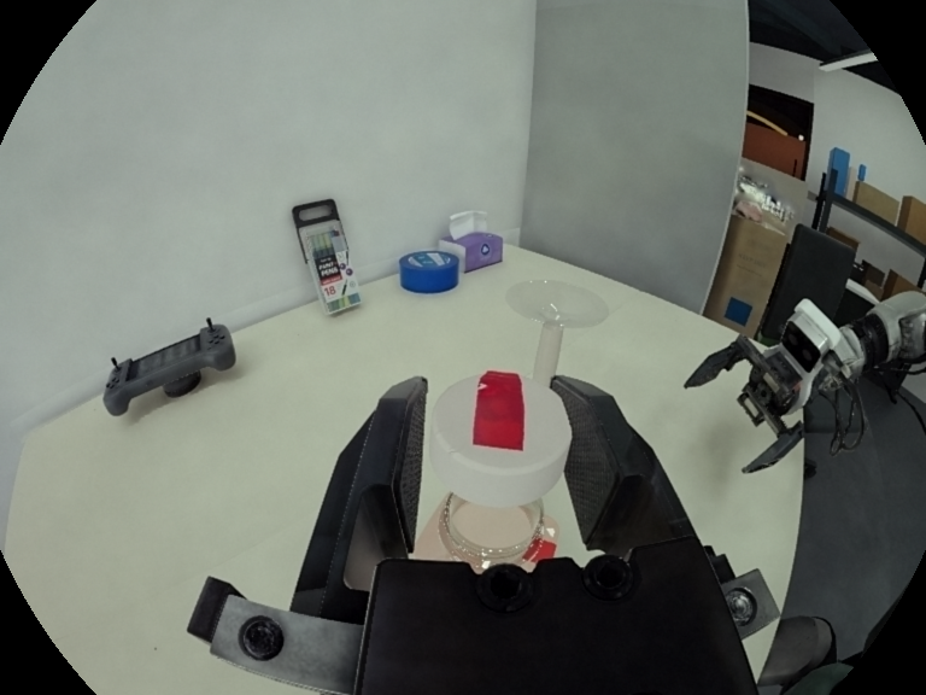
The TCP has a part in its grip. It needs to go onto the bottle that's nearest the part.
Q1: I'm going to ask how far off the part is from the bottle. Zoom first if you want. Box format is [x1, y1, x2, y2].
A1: [350, 380, 610, 640]
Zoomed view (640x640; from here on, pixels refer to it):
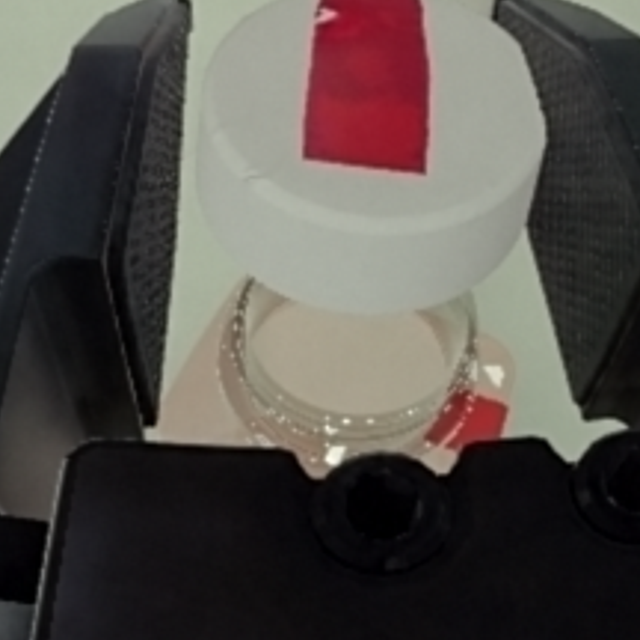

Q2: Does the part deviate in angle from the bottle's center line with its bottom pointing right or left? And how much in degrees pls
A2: 0°

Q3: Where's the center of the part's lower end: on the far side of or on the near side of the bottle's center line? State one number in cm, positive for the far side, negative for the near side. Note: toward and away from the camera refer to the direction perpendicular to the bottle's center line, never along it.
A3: +0.17

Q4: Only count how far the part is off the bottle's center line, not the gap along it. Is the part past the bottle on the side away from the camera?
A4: Yes
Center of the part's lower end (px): x=365, y=170
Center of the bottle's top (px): x=358, y=313
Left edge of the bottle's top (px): x=237, y=292
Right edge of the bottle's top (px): x=480, y=329
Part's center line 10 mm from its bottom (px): x=374, y=113
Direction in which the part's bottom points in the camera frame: [-0.02, 0.83, 0.56]
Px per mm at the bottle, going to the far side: 5.8
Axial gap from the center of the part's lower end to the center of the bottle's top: 3.01 cm
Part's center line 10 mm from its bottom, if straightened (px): x=374, y=112
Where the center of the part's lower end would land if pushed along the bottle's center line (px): x=345, y=301
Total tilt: 0°
